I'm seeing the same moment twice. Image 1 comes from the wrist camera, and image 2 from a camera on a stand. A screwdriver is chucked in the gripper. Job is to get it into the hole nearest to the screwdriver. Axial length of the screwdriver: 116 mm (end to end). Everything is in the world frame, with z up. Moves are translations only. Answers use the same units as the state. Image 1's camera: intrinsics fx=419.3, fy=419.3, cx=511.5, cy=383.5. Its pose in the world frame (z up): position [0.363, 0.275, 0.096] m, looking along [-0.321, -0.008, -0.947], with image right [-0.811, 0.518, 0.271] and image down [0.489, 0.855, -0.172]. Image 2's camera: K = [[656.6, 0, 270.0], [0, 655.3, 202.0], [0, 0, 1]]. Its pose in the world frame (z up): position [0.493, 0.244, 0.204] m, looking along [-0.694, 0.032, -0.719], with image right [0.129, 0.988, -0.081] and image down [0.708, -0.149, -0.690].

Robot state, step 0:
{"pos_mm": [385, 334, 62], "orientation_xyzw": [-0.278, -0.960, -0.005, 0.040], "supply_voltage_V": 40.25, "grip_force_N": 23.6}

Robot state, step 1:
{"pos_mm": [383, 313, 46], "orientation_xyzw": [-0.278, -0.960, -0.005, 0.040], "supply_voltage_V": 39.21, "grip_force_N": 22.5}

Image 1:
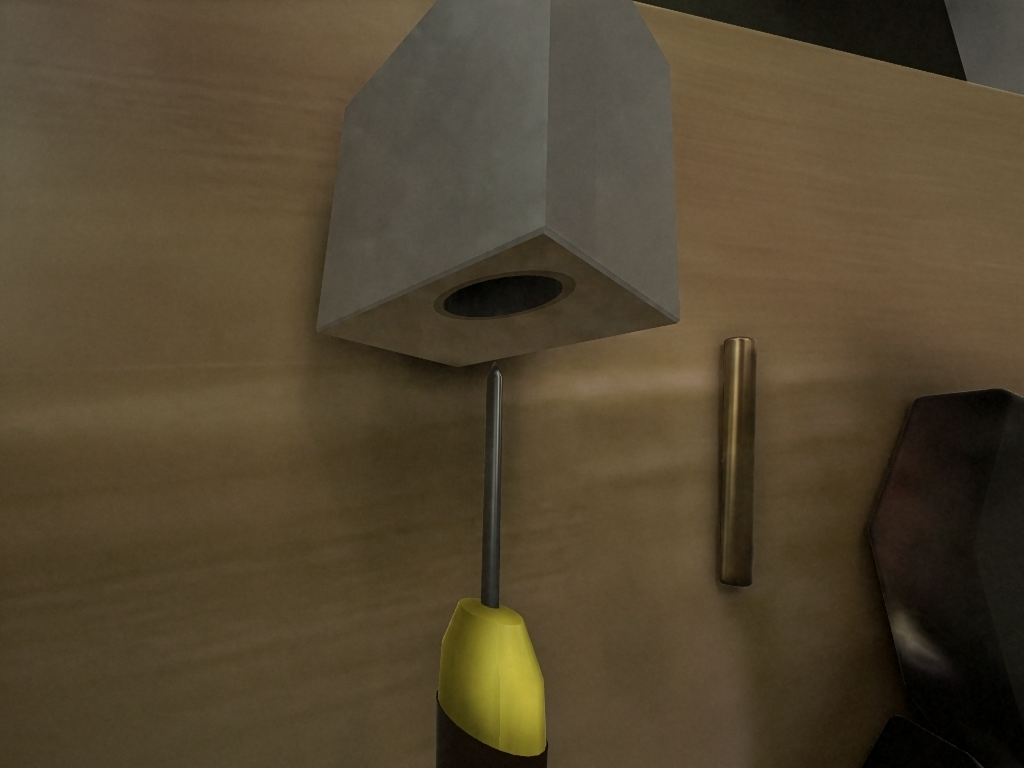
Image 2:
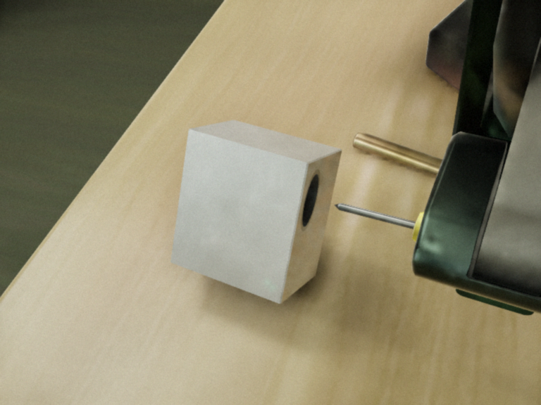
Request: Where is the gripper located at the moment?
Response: [383, 313, 46]
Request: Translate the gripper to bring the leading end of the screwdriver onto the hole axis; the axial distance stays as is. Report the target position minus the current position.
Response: [-1, 0, -2]
